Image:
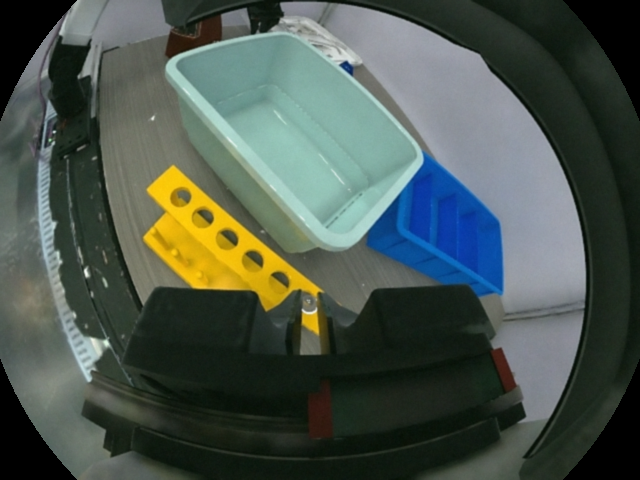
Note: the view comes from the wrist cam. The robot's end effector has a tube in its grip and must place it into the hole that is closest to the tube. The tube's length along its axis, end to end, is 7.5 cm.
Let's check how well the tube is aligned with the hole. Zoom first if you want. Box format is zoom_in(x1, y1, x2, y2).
zoom_in(270, 260, 370, 360)
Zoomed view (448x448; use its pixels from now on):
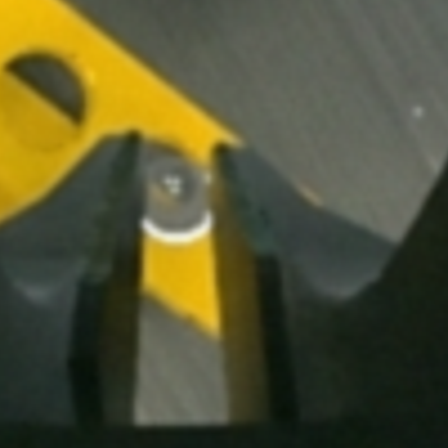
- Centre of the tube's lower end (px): [172, 184]
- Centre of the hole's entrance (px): [163, 186]
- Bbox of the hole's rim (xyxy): [114, 136, 209, 236]
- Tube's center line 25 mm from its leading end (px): [173, 187]
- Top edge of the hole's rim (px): [158, 136]
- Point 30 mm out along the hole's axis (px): [218, 182]
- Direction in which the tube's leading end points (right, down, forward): [-0.05, 0.23, 0.97]
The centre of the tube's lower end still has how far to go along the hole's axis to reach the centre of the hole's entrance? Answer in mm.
Unclear from this far: probably 2 to 26 mm. A closer look would help.
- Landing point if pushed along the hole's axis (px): [163, 184]
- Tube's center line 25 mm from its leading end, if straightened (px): [219, 180]
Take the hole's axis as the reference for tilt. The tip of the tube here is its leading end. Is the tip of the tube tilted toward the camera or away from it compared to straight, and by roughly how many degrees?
Away from the camera, 21°
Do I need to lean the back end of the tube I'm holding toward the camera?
No.
